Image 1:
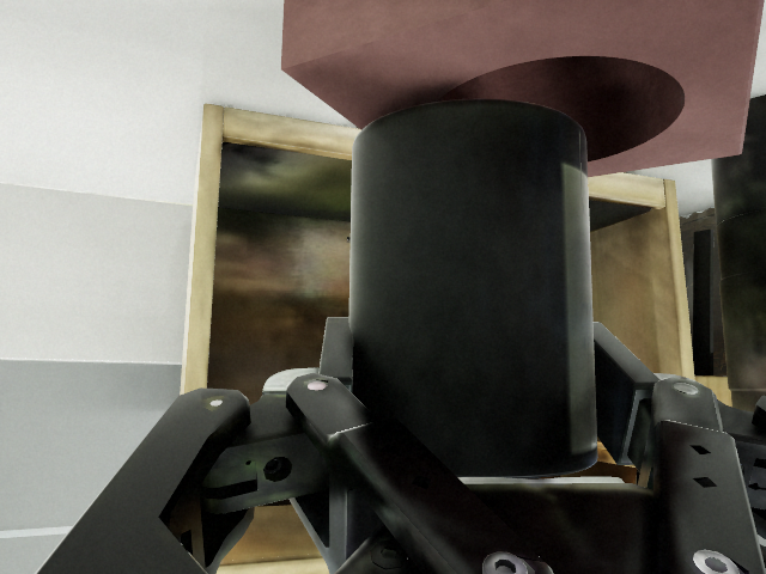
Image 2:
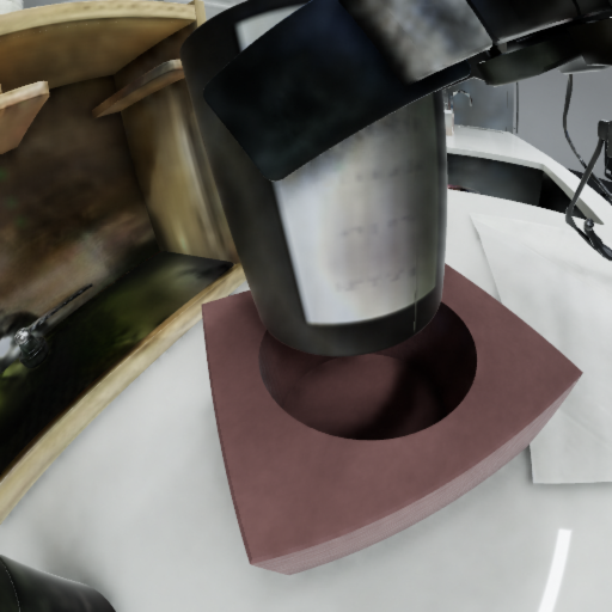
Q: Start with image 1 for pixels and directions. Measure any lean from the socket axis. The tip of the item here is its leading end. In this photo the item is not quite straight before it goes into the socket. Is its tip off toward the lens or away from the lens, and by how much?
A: Toward the lens, 4.1°
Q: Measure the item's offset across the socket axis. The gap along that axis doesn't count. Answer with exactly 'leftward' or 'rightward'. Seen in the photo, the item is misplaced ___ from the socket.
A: leftward
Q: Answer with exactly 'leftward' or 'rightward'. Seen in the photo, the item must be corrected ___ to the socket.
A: rightward
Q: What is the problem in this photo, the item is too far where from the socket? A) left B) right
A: A
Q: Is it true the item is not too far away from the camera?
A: No
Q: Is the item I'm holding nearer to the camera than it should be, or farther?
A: It's farther than it should be.
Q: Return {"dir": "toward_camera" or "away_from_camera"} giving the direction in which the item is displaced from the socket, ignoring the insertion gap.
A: {"dir": "away_from_camera"}
